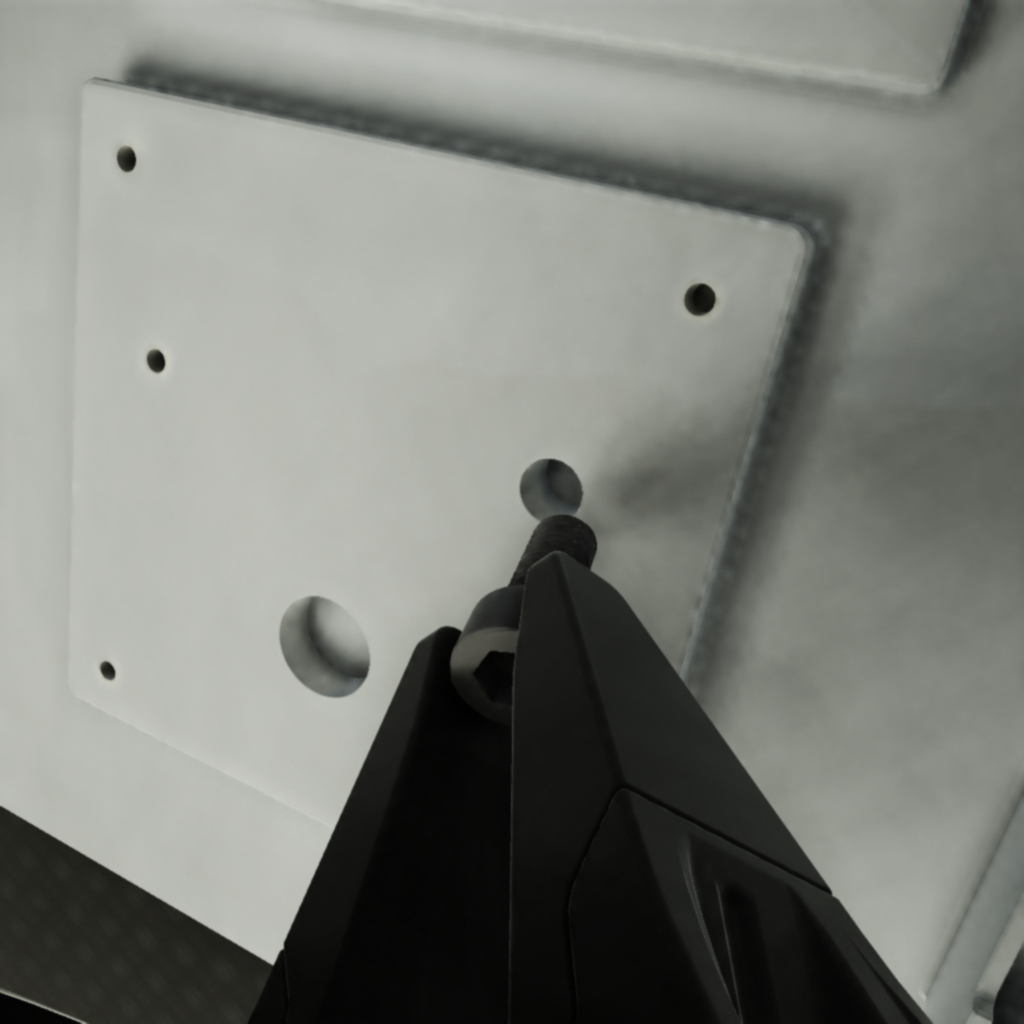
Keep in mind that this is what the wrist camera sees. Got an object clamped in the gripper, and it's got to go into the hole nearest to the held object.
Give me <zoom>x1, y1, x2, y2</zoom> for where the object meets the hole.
<zoom>500, 390, 740, 630</zoom>
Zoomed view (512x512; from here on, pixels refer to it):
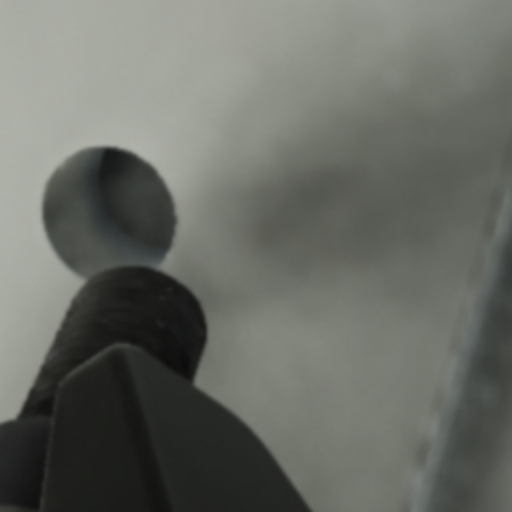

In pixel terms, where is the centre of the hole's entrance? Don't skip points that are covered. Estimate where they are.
(107, 216)

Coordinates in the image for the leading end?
(138, 322)

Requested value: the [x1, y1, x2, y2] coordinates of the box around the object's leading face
[71, 261, 207, 382]

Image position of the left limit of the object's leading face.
(70, 319)

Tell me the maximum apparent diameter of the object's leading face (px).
140 px

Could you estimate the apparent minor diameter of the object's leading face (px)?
117 px

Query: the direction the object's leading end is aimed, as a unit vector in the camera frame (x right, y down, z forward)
[0.25, -0.47, 0.84]

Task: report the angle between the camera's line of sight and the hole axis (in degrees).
26 degrees

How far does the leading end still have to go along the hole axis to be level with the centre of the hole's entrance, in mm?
7.3 mm

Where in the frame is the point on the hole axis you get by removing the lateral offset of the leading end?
(62, 245)

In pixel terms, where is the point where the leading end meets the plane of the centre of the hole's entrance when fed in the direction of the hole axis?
(180, 290)

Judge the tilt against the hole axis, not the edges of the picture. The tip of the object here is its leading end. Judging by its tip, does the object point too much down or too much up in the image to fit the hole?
up

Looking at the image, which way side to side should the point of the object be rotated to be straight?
Right

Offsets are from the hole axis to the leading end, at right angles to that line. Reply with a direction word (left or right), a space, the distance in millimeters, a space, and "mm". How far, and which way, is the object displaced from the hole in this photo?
right 5.0 mm

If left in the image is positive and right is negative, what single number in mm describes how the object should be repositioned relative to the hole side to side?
+5.0 mm

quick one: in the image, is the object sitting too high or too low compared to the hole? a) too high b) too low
b
